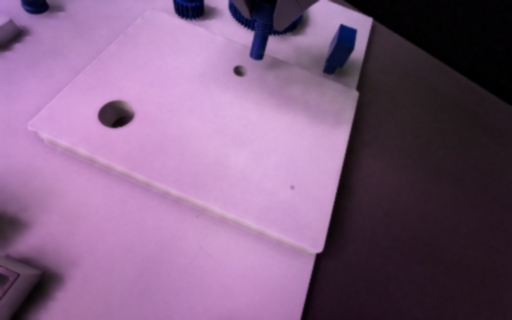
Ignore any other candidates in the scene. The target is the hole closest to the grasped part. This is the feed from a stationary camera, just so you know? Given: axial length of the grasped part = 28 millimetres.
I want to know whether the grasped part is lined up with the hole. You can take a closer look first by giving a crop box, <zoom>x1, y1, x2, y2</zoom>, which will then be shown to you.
<zoom>190, 0, 300, 110</zoom>
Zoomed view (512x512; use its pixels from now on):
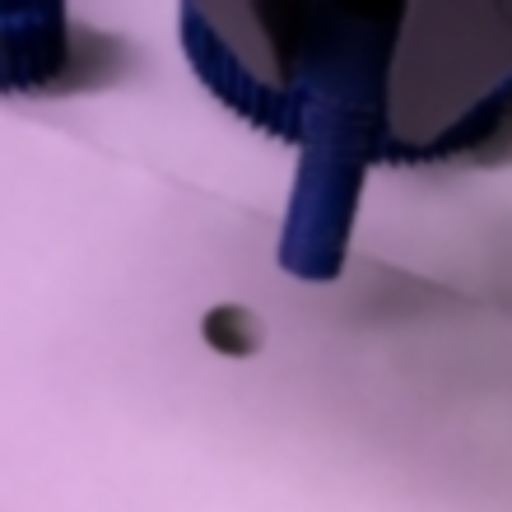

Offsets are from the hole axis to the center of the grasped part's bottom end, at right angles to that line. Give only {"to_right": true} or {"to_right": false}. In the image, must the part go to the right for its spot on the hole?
{"to_right": false}

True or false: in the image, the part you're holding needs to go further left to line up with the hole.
True

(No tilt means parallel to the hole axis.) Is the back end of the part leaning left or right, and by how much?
Right, 4°

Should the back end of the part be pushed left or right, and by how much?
Left, 4°

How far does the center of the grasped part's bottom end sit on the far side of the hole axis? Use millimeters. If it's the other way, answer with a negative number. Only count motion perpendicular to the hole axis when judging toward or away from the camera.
1.2

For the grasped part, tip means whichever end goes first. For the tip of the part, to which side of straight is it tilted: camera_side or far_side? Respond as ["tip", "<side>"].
["tip", "camera_side"]

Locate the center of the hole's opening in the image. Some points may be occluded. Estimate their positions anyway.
[236, 329]

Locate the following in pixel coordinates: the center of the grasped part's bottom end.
[308, 264]

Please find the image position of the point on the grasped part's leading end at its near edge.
[307, 280]

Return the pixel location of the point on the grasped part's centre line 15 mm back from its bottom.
[338, 135]

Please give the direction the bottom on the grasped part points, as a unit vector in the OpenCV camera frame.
[-0.23, 0.63, 0.75]

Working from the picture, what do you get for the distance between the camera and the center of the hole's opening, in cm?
14.7 cm

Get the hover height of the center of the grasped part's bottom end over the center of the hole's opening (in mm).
11.1

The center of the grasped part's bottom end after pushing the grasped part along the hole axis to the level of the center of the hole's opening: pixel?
[296, 333]

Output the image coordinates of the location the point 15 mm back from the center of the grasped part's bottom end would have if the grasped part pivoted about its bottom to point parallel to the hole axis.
[328, 153]

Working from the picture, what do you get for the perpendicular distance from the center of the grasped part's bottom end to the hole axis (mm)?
7.9
